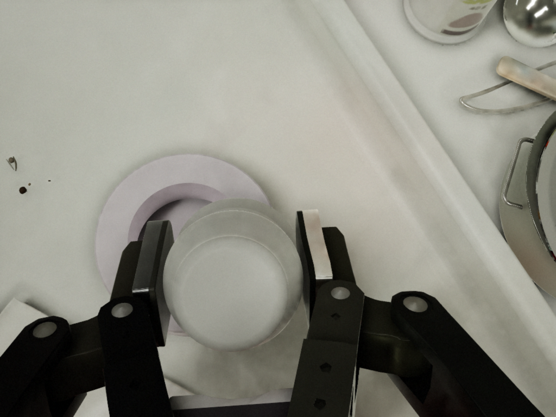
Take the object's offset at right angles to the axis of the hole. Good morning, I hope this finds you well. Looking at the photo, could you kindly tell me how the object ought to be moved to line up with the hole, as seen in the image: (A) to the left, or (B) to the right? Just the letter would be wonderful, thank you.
A
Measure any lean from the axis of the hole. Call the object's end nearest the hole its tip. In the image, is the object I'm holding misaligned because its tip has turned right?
Yes
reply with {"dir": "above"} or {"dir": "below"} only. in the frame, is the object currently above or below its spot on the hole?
{"dir": "below"}
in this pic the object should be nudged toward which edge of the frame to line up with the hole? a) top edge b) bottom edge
a
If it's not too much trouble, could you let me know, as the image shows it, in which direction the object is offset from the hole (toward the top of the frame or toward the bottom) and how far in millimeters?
Toward the bottom of the frame, 12.1 mm
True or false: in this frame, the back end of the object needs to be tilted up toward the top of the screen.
True
